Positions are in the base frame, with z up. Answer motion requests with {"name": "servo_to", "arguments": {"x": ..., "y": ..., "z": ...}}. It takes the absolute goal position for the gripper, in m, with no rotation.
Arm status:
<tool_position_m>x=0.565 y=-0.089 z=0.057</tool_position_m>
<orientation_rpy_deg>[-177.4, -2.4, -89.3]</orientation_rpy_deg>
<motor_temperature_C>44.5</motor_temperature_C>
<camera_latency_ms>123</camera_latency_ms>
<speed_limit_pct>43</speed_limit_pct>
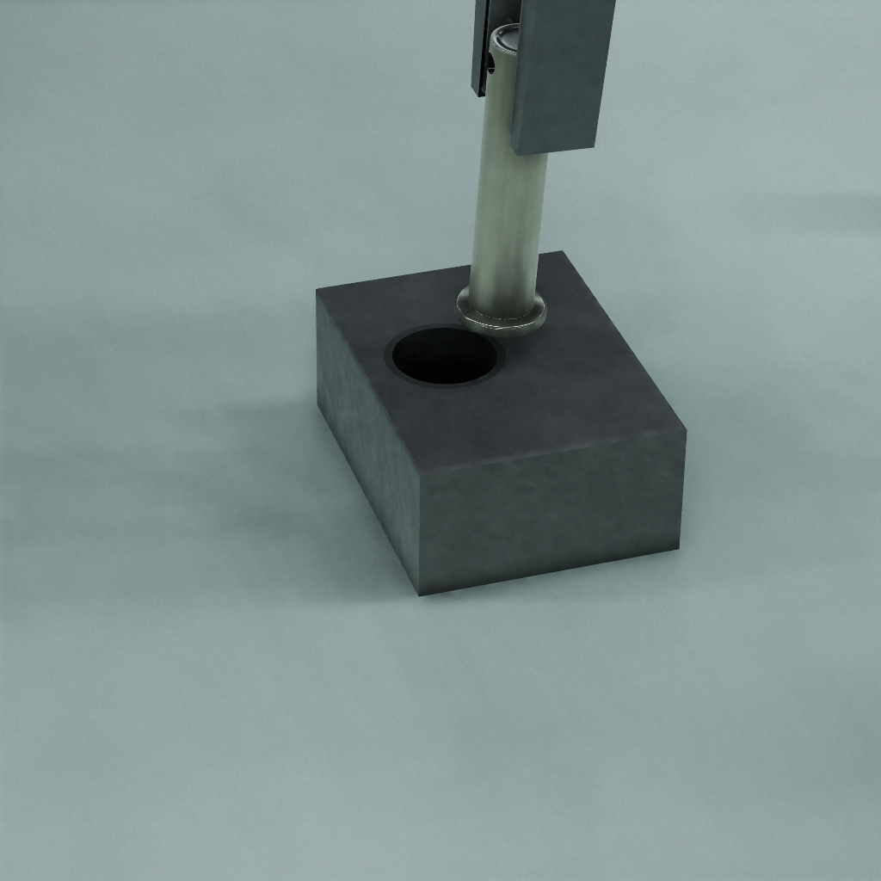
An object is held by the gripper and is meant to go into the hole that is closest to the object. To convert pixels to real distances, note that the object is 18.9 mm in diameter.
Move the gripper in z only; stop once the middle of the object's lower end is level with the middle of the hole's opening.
{"name": "servo_to", "arguments": {"x": 0.565, "y": -0.089, "z": 0.049}}
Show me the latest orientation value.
[-177.4, -2.4, -89.3]
